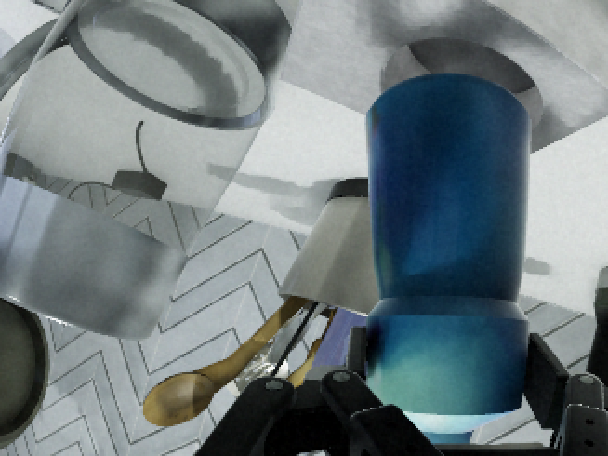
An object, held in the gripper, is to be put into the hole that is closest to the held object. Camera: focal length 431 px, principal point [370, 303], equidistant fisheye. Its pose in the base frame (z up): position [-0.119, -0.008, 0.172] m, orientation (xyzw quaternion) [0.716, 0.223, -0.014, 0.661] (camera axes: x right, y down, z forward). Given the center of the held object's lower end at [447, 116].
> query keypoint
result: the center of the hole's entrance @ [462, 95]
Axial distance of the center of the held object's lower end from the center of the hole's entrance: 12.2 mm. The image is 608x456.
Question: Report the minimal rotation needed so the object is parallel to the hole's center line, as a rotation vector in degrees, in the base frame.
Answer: [3, -16, 0]
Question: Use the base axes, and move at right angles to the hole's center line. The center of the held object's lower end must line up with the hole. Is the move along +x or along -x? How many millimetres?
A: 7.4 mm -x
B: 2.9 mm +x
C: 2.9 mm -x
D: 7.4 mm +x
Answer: B
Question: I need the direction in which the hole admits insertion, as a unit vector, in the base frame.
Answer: [0.00, 0.00, -1.00]
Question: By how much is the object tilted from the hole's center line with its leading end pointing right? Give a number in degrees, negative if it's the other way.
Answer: -16.1
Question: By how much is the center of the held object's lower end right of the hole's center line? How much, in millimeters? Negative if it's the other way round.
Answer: -3.7
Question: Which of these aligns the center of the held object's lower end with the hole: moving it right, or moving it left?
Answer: Right
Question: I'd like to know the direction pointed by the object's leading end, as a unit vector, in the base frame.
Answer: [-0.28, -0.05, -0.96]
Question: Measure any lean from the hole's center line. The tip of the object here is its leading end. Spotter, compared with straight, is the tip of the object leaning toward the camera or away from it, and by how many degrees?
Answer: Toward the camera, 2.5°
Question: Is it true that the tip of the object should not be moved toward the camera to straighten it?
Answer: Yes
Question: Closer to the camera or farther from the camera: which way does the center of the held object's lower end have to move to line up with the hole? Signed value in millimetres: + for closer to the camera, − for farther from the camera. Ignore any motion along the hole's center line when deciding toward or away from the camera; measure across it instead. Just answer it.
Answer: 2.0
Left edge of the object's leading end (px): [370, 112]
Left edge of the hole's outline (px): [384, 73]
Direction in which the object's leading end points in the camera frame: [0.04, -0.99, 0.09]
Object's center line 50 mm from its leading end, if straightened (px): [416, 215]
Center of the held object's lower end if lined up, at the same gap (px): [456, 116]
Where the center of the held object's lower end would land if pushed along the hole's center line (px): [454, 95]
